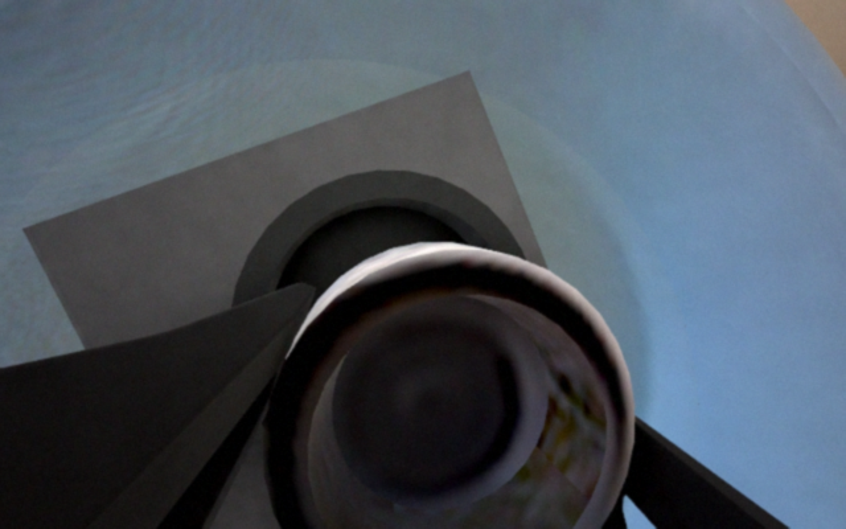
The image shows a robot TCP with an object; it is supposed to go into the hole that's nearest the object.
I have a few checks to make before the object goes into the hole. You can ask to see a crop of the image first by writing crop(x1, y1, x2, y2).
crop(120, 29, 620, 529)
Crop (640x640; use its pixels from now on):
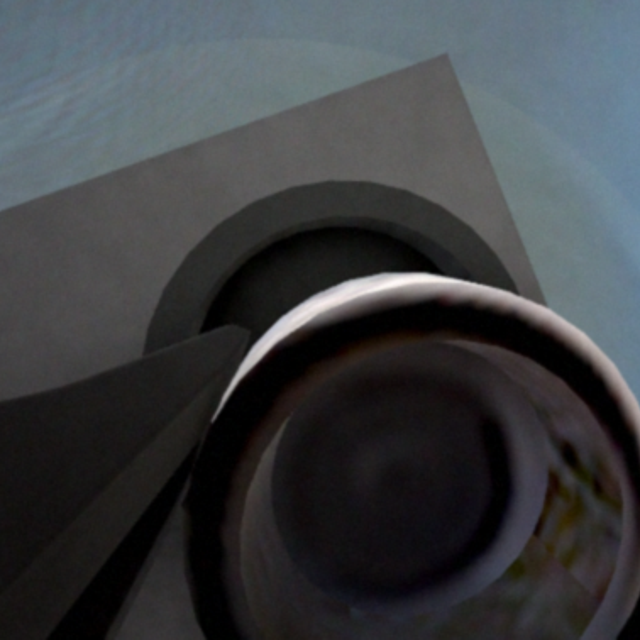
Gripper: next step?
Swing the object's back end 3° right and 3° toward the top of the picture, pivoting on its leading end. Move the object 6 mm left and 10 mm toward the top of the picture. Then guide it straight in.
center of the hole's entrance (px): (353, 379)
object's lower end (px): (404, 459)
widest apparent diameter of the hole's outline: 331 px
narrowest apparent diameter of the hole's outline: 318 px
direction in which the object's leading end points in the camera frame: [-0.15, -0.06, 0.99]
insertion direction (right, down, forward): [-0.21, -0.01, 0.98]
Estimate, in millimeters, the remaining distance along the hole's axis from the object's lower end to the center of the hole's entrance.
Hard to tell when looking along the axis: roughly 9 to 20 mm. A side view would settle it.
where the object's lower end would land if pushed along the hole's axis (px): (385, 434)
